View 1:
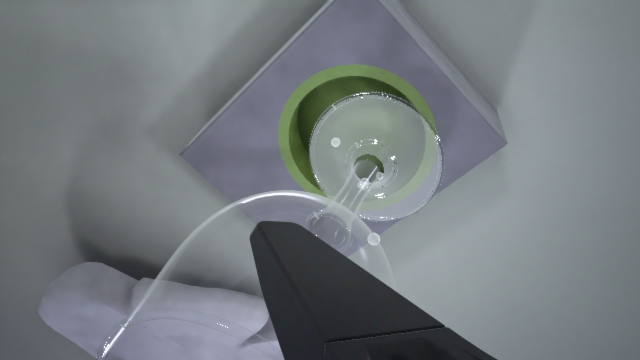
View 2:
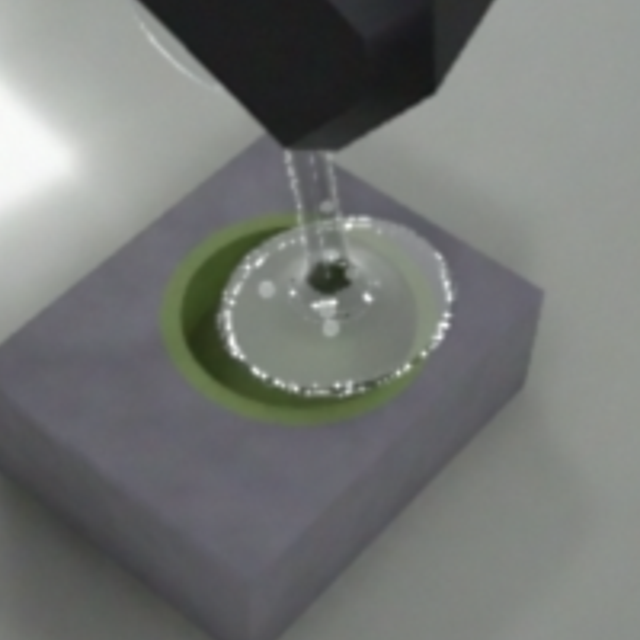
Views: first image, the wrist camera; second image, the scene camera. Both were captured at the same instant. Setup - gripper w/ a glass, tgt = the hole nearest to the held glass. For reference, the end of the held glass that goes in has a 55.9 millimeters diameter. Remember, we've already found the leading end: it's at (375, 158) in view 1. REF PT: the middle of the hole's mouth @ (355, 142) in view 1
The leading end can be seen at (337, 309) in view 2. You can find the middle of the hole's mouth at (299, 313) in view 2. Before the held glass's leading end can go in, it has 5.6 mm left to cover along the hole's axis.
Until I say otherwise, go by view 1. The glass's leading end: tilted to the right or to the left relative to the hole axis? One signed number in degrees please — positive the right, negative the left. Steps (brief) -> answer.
Leading end at (375, 158)
50 mm back along its center line: (341, 212)
If it were straight, that would be at (364, 225)
The difference has a component of 24.9 px to the left
At about 3.06 px/mm, that's 24.9 / 3.06 = 8.1 mm
Its tail end leans asin(8.1 / 50) = 9° that way, so its leading end points to the right
Answer: 9
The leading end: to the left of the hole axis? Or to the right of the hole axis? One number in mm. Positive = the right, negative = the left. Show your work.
Leading end at (375, 158), hole at (355, 142)
Gap along the axis ≈ 5.6 mm
Pushed straight in, it lands at (375, 152)
Its miss has a component of 21.8 px to the right
Scale that way ≈ 2.42 px/mm
Offset = 21.8 / 2.42 = 9.0 mm
Answer: 9.0
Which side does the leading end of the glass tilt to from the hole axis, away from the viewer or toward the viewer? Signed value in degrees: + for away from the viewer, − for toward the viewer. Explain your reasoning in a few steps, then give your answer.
If it were straight, the glass would be seen about 26° from end-on
It's seen about 24° from end-on
Its tail end leans 26 - 24 = 2° toward the viewer, so its leading end points away from the viewer
Answer: 2
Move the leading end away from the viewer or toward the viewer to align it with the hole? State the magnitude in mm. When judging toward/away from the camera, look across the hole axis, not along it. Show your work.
View 1: leading end at (375, 158), hole at (355, 142)
View 2: leading end at (337, 309), hole at (299, 313)
Let g be the gap along the axis, d the offset away from view 1's camera, and s the offset to the right in view 1
s ≈ 9.0 mm
In view 1 it looks 4.6 mm out along the axis: 0.42 g + 0.9 d - 0.04 s = 4.6
In view 2 it looks 1.2 mm out along the axis: 0.65 g - 0.76 d - 0.03 s = 1.2
Solving: g = 5.6 mm, d = 2.9 mm
Answer: Toward, 2.9 mm
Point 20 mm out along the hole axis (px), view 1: (350, 164)
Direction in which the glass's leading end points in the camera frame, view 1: [0.31, -0.38, 0.87]
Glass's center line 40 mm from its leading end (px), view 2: (313, 180)
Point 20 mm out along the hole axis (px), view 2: (300, 256)
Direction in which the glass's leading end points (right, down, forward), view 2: [0.14, 0.63, 0.76]
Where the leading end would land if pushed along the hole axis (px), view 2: (336, 324)
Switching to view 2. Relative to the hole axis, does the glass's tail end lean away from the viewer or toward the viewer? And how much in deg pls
Away, 3 deg
